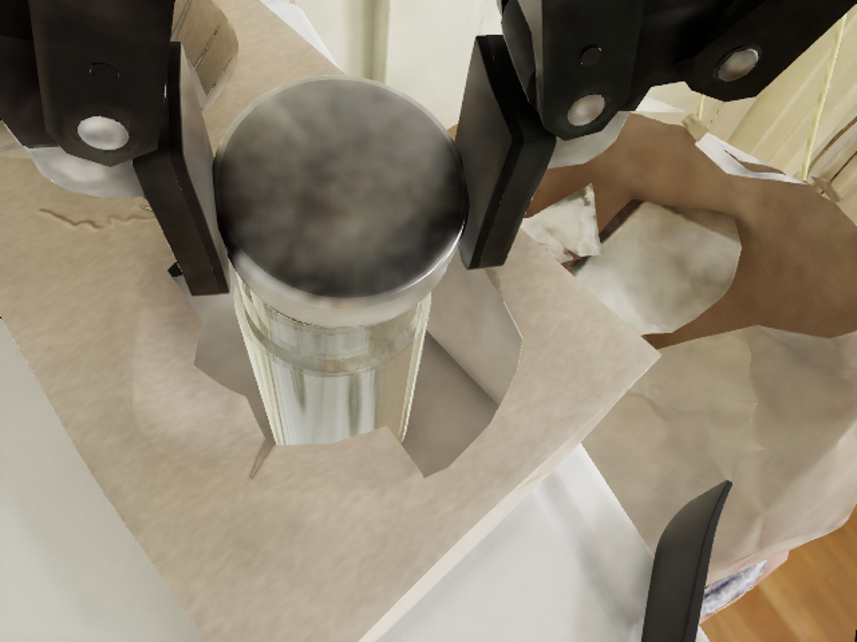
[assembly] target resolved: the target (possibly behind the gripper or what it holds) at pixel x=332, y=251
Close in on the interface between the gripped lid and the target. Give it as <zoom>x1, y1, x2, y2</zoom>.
<zoom>150, 0, 580, 430</zoom>
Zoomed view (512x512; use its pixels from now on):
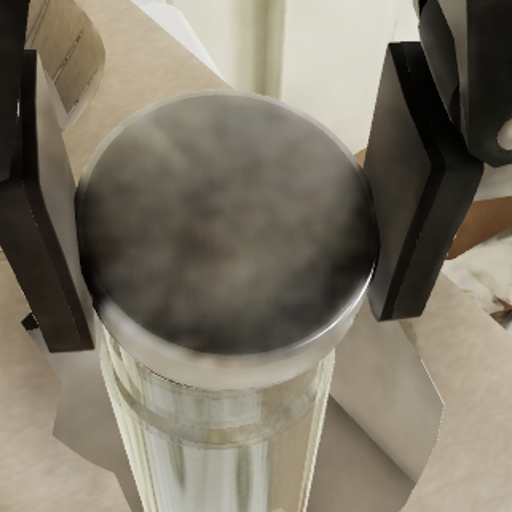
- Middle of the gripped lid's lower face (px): [229, 257]
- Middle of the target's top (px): [217, 299]
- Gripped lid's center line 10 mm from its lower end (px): [230, 228]
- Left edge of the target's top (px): [99, 302]
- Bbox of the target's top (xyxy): [100, 214, 331, 398]
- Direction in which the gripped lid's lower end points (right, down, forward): [-0.15, 0.27, 0.95]
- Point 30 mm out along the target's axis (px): [210, 167]
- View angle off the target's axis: 37°
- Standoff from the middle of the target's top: 10 mm
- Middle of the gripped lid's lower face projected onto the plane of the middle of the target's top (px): [230, 295]

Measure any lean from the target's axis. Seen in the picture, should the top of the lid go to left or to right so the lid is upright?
left

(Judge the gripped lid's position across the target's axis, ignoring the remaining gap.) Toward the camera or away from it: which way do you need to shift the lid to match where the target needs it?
Toward

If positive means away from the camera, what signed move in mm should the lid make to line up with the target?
-1 mm

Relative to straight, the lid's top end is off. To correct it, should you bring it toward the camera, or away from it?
away

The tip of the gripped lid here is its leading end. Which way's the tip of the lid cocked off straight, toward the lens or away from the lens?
Away
